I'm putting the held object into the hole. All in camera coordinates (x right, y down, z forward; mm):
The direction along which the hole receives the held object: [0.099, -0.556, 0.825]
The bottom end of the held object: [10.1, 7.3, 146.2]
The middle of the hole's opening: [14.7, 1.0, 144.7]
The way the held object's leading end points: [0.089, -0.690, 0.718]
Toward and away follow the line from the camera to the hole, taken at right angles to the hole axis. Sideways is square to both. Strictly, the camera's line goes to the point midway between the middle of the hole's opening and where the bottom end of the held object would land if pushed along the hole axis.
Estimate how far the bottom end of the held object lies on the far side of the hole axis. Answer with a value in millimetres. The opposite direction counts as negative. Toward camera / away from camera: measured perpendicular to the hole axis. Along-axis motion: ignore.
6.0
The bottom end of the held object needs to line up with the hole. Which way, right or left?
Right
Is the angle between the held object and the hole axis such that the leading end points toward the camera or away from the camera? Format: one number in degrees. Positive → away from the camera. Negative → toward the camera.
-9.8
